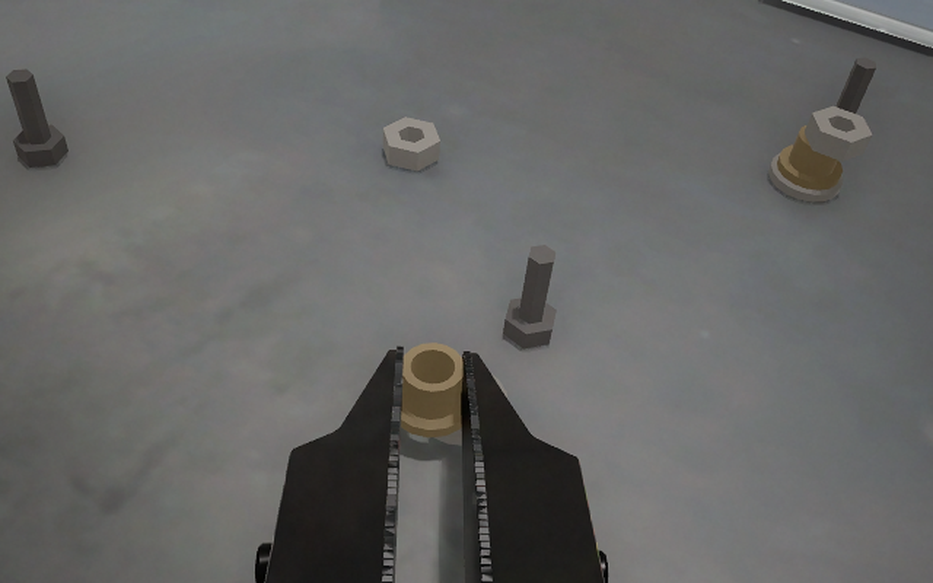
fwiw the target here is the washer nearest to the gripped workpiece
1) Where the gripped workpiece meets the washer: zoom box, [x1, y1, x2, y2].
[310, 280, 590, 560]
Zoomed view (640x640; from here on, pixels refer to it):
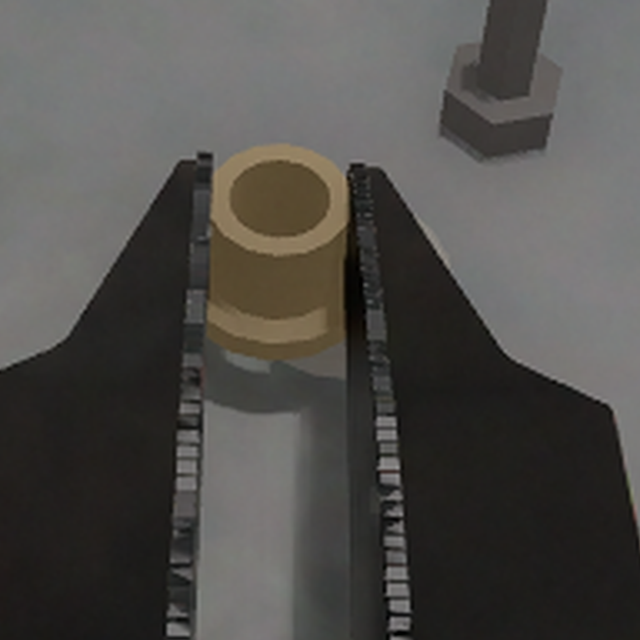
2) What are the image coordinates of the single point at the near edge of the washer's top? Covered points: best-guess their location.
(336, 363)
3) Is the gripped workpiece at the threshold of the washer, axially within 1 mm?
no
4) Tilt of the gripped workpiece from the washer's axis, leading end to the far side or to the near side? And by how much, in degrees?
1° to the near side
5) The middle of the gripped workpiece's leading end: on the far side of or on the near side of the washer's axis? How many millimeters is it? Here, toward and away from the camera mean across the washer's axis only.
4 mm to the near side
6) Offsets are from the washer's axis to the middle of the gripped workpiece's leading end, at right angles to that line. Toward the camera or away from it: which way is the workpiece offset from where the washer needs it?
Toward
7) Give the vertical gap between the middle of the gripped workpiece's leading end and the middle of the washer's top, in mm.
3
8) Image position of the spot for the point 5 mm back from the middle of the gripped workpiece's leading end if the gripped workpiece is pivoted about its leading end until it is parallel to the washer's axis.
(278, 236)
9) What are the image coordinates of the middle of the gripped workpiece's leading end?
(275, 280)
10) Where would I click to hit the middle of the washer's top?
(344, 273)
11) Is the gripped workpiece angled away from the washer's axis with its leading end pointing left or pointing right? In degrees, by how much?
1° right
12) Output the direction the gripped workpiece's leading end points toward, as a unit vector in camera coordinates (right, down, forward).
[-0.06, 0.71, 0.70]
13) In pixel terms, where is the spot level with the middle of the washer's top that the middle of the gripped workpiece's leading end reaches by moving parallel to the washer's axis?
(272, 310)
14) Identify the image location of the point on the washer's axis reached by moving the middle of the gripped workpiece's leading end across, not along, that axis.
(348, 244)
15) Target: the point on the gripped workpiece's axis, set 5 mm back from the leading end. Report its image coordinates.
(277, 235)
